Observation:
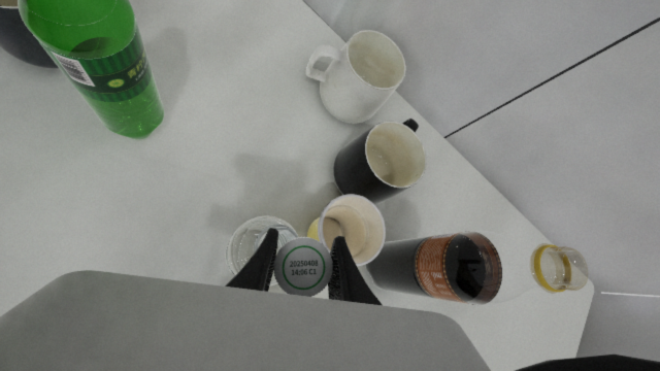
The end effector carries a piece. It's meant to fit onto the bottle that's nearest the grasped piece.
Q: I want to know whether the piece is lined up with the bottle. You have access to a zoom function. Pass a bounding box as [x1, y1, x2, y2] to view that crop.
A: [220, 200, 370, 350]
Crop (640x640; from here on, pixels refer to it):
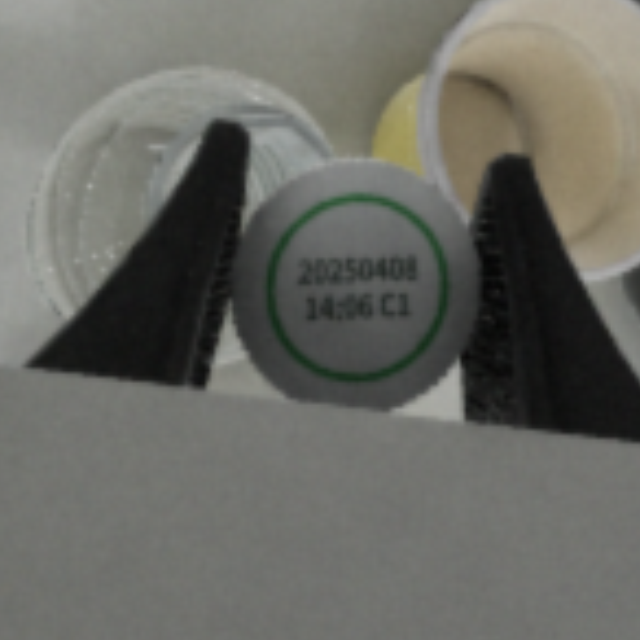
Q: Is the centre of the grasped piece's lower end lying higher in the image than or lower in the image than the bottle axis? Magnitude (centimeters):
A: lower, 1.19 cm
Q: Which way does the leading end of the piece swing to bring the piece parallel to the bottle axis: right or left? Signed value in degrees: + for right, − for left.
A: -12
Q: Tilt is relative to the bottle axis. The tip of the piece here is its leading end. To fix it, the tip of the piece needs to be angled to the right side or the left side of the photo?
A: It needs to be angled to the left side.
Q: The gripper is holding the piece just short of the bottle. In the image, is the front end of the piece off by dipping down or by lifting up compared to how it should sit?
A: up
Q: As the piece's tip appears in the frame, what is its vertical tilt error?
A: Tip tilted up
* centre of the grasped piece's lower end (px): (352, 277)
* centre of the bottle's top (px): (265, 196)
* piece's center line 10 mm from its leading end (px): (356, 284)
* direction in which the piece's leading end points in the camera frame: [-0.13, 0.17, 0.98]
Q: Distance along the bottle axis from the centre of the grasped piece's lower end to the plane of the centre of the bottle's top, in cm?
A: Hard to tell when looking along the axis: probably 2.40 to 4.60 cm. A side view would help.
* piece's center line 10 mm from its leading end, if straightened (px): (373, 277)
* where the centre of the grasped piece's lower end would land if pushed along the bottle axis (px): (301, 276)
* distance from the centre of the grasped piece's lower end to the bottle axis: 1.33 cm
